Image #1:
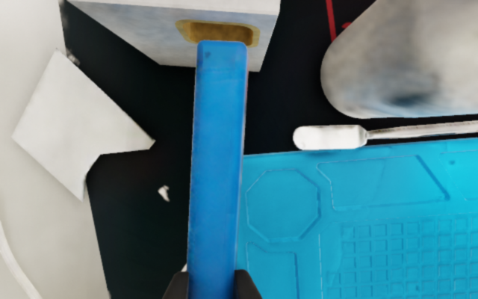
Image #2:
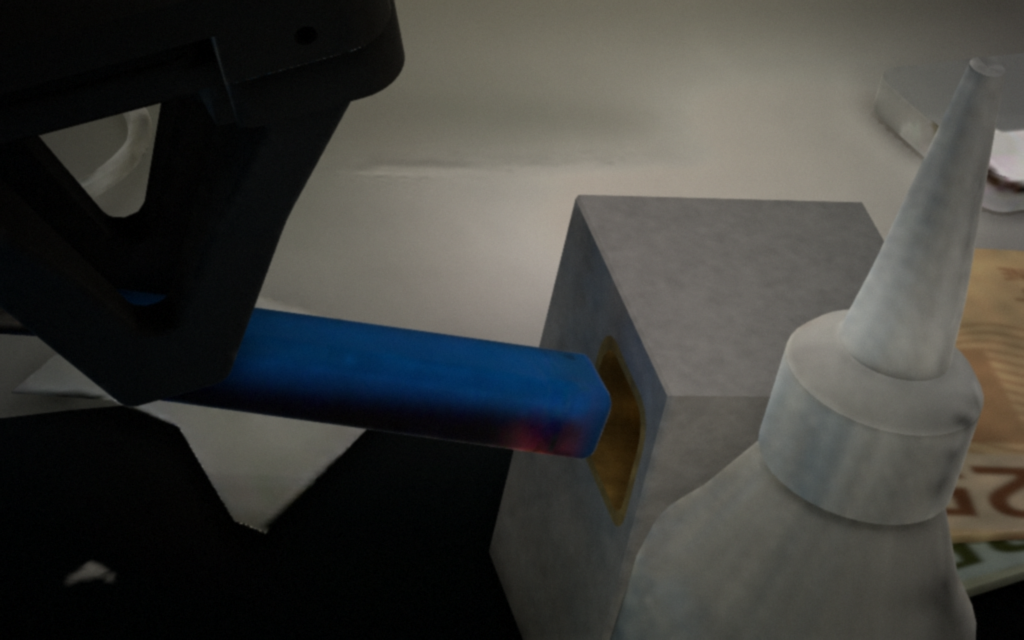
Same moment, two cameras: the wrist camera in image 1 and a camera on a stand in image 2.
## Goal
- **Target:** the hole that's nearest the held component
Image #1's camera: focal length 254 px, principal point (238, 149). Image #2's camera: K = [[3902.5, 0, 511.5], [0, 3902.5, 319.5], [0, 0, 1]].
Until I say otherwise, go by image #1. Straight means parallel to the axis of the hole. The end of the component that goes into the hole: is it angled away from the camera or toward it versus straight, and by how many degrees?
Away from the camera, 9°
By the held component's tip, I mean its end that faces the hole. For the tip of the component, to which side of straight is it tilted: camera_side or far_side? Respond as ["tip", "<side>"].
["tip", "far_side"]
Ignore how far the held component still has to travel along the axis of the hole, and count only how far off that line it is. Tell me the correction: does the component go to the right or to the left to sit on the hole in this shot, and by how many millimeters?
To the left, 1.4 millimeters
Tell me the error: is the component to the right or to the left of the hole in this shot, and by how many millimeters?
To the right, 1.4 millimeters
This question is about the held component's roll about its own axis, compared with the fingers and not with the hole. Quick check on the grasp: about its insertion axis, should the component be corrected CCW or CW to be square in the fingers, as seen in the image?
CW
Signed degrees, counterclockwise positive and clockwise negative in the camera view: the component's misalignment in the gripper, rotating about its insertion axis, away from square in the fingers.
13°
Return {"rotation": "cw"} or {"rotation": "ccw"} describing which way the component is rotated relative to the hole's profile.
{"rotation": "ccw"}
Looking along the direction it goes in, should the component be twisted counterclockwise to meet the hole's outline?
No.
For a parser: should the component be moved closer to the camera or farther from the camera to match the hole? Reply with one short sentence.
It should be moved farther from the camera.
